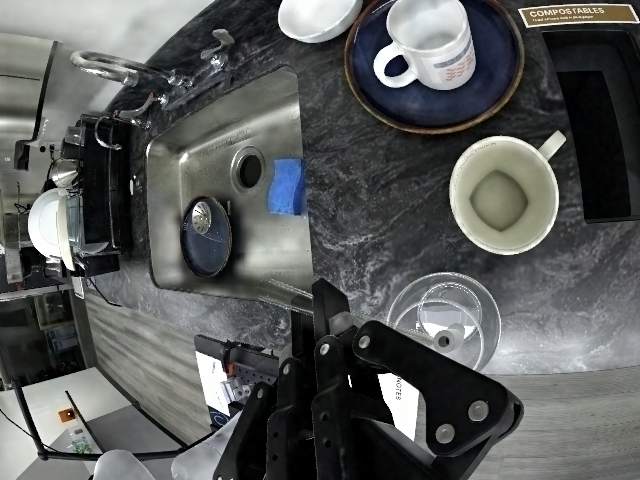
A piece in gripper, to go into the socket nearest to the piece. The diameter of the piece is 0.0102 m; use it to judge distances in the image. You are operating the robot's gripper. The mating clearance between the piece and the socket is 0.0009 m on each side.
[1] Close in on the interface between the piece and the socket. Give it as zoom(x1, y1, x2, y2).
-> zoom(400, 290, 500, 390)
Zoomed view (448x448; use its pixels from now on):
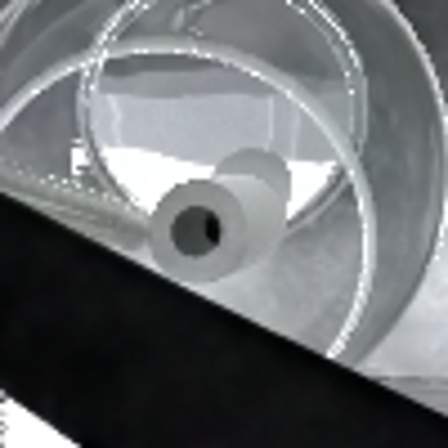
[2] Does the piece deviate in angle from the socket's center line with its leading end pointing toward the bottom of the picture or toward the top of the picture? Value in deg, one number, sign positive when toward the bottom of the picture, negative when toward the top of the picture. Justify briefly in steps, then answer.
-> Leading end at x=132, y=227
50 mm back along its center line: x=48, y=204
If it were straight, that would be at x=45, y=240
The difference has a component of 34.9 px toward the top of the picture
At about 5.28 px/mm, that's 34.9 / 5.28 = 6.6 mm
Its rear end leans asin(6.6 / 50) = 8° that way, so its leading end points toward the bottom of the picture
=> 8
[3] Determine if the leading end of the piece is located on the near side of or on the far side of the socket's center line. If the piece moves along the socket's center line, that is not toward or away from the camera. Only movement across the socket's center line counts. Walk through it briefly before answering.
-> Leading end at x=132, y=227, socket at x=196, y=231
Gap along the axis ≈ 19.0 mm
Pushed straight in, it lands at x=158, y=223
Its miss has a component of 36.1 px to the far side
Scale that way ≈ 4.11 px/mm
Offset = 36.1 / 4.11 = 8.8 mm
=> far side
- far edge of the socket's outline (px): x=171, y=236
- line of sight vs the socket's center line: 17 degrees
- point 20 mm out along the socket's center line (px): x=170, y=236
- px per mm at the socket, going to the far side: 4.1
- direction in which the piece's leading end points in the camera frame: [0.62, 0.37, 0.69]
